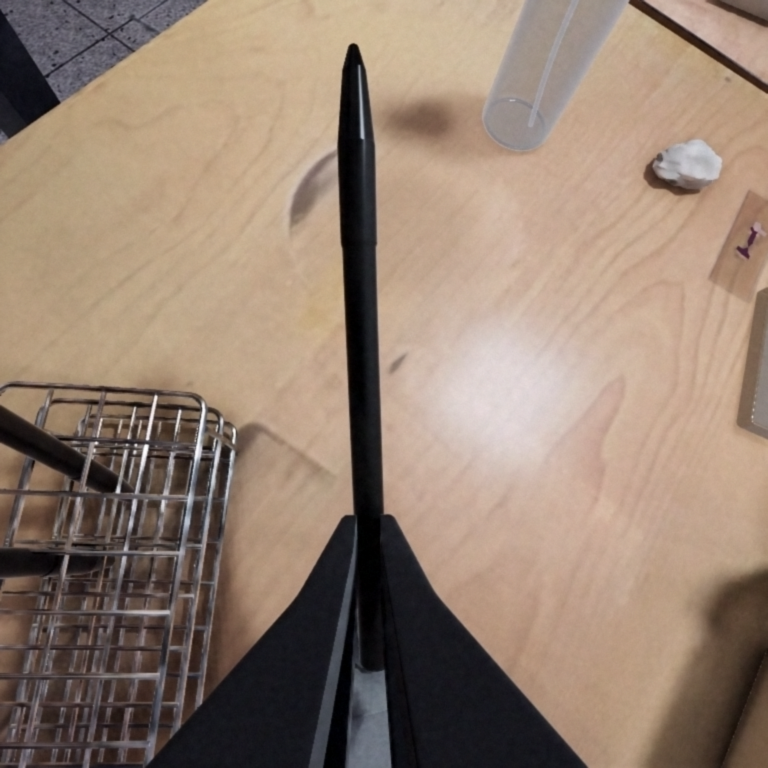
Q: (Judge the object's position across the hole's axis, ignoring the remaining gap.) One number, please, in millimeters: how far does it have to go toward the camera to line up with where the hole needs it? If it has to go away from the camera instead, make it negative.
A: -4.3 mm
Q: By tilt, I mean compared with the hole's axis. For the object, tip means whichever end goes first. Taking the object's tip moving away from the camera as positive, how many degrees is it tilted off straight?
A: -3°
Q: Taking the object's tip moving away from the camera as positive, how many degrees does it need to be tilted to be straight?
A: 3°
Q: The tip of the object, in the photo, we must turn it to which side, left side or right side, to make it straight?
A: left
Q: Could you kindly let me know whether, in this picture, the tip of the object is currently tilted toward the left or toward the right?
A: The tip is tilted toward the right.
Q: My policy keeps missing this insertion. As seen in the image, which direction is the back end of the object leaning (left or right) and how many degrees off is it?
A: Left, 13 degrees
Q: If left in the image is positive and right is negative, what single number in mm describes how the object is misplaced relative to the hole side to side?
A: -1.2 mm
